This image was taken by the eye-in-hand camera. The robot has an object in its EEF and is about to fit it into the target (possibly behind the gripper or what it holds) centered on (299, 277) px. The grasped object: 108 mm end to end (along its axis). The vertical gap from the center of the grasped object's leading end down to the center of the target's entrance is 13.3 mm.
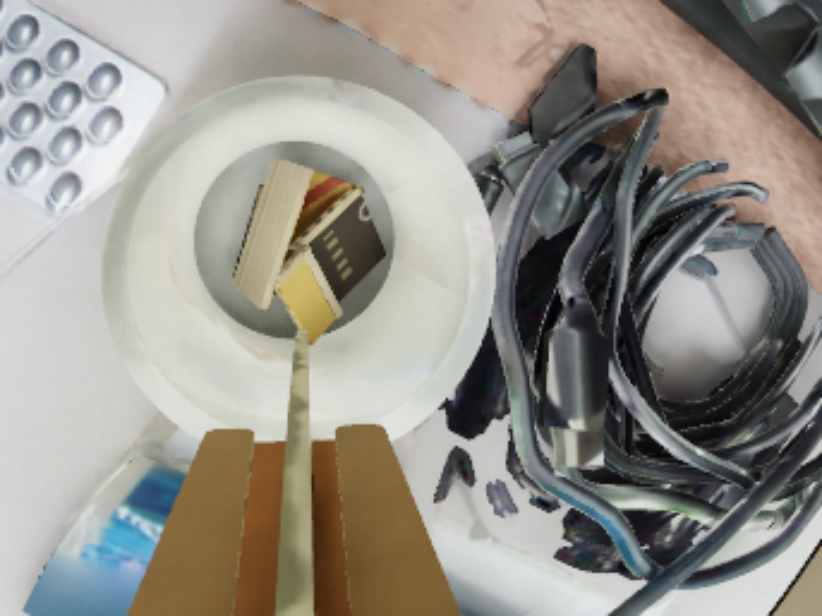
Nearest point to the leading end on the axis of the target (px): (300, 287)
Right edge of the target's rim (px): (490, 277)
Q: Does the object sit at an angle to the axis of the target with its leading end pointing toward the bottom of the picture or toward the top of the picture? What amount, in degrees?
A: 1° down
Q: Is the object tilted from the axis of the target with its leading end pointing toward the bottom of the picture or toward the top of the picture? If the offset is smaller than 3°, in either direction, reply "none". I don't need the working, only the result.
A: none
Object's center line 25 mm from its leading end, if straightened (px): (306, 368)
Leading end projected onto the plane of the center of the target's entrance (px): (300, 318)
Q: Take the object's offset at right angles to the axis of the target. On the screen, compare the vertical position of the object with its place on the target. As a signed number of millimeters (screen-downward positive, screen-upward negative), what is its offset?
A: +8.5 mm
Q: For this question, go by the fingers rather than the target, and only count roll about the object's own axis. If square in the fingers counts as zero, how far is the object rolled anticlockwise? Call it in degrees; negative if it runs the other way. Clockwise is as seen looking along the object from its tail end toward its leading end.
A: -2
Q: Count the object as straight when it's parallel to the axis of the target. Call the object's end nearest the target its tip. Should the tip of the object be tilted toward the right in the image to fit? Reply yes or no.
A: no
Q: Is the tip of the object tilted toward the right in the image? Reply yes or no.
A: yes
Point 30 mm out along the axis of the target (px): (302, 304)
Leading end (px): (302, 332)
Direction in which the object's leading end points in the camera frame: [-0.04, -0.28, 0.96]
